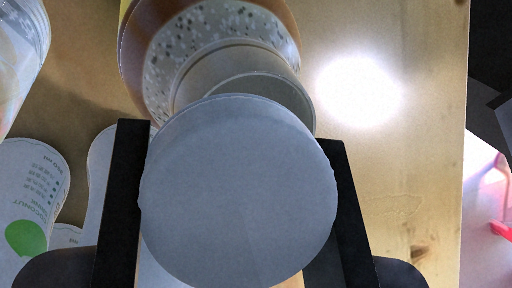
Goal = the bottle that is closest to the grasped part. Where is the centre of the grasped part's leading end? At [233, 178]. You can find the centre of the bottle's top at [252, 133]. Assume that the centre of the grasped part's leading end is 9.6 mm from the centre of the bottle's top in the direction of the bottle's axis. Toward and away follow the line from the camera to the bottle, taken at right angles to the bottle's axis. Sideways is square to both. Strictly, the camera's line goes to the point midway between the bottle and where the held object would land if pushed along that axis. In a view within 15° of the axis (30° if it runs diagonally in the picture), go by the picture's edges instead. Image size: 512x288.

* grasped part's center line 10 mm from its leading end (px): [238, 199]
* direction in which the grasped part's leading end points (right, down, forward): [-0.15, -0.35, 0.93]
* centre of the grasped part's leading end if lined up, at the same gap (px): [262, 153]
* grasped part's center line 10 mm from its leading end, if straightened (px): [242, 204]
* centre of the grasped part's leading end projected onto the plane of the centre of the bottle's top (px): [225, 157]
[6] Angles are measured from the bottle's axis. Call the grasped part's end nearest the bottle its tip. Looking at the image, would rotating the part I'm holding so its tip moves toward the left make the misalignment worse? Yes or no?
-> No
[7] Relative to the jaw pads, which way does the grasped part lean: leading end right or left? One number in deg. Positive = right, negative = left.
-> 2
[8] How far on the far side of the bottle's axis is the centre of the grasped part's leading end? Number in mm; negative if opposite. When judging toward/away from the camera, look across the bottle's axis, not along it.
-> 2.9
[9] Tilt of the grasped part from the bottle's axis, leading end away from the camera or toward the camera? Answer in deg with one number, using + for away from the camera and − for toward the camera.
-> 9
